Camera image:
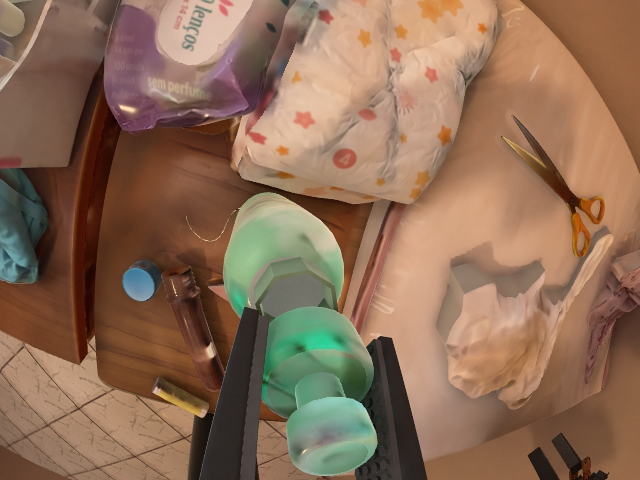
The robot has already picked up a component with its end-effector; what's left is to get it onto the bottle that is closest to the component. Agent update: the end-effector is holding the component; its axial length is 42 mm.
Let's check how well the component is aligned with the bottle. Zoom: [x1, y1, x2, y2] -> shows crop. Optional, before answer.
[160, 180, 440, 460]
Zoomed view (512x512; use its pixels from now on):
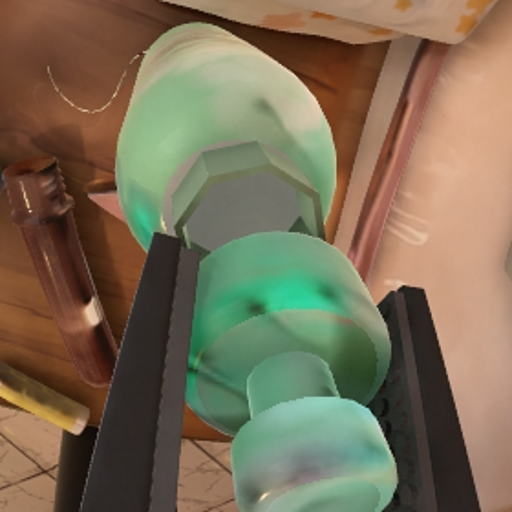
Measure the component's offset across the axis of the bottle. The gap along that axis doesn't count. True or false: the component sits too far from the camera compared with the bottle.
True
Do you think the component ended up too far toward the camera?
No
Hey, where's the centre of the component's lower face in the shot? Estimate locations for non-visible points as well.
(272, 312)
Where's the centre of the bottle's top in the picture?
(252, 237)
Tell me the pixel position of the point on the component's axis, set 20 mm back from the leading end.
(291, 389)
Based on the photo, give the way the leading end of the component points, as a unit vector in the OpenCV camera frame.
[-0.17, -0.24, 0.95]
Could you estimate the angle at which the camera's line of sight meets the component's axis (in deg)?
37
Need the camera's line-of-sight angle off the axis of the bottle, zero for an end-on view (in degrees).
28
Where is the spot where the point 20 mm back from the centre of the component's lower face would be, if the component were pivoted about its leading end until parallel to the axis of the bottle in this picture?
(300, 385)
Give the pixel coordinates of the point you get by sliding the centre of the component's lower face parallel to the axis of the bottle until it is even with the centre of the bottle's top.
(265, 294)
